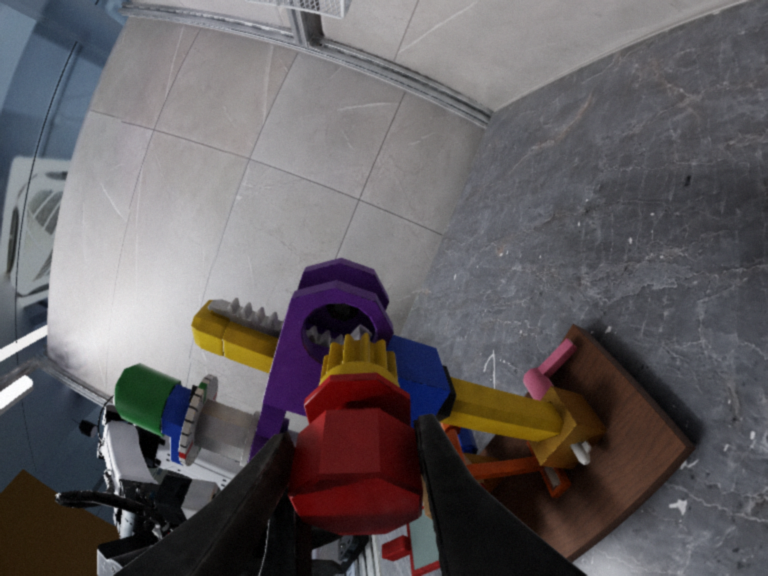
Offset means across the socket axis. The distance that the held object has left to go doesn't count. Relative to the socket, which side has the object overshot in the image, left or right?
Right
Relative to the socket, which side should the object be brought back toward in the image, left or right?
Left
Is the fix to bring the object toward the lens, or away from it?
Toward the lens, 4.3 mm.
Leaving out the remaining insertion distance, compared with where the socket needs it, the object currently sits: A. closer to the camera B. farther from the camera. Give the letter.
B
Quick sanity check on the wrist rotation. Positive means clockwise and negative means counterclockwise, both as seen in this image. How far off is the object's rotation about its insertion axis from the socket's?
19°
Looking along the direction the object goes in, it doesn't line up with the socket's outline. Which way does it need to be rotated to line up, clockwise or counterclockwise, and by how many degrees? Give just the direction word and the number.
counterclockwise 19
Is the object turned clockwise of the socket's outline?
Yes.
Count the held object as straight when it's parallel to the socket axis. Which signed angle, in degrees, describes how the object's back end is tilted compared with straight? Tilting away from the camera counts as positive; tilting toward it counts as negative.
+3°
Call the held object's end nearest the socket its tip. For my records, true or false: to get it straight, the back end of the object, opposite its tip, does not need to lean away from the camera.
True
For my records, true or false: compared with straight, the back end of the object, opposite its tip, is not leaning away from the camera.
False
